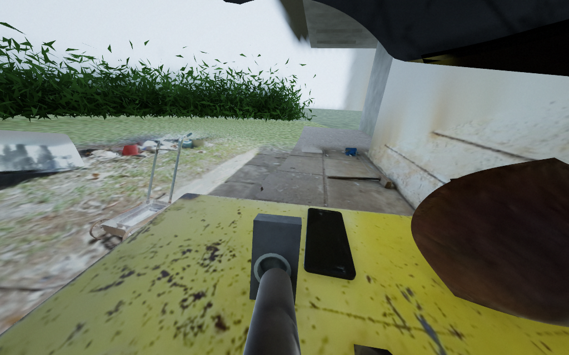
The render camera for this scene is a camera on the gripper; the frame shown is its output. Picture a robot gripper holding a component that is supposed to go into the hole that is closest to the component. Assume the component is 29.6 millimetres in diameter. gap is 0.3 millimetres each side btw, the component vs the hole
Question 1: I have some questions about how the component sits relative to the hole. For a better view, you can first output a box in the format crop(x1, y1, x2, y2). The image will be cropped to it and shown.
crop(210, 185, 380, 355)
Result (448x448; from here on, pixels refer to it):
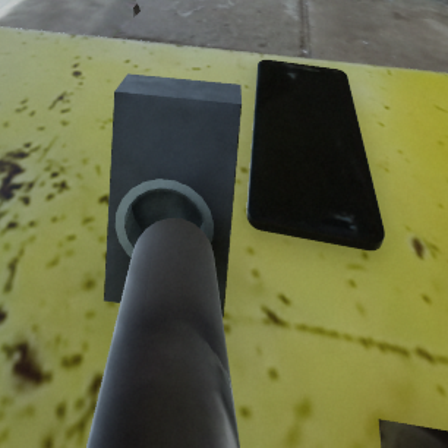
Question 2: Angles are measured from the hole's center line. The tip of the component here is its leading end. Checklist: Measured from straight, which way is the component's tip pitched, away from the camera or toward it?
The tip is pitched 14° away from the camera.
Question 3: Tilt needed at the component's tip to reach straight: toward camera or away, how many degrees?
Toward, 14°
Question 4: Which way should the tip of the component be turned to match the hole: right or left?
Right
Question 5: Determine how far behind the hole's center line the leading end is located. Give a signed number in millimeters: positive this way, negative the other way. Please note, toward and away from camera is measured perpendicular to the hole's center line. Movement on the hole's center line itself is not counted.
+7.0
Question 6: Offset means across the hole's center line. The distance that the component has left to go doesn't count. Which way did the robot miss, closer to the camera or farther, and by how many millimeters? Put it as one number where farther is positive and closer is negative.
+7.0 mm
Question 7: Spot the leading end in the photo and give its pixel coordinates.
x=172, y=261
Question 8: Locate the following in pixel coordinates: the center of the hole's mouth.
x=164, y=226
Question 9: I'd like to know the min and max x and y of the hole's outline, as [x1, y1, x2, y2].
[124, 188, 204, 263]
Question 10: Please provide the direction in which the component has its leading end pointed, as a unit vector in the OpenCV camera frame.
[-0.03, 0.13, 0.99]
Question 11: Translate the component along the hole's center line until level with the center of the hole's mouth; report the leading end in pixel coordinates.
x=175, y=246
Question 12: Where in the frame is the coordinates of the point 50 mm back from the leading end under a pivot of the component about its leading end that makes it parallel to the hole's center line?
x=146, y=407
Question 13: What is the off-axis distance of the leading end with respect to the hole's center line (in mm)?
9.2 mm
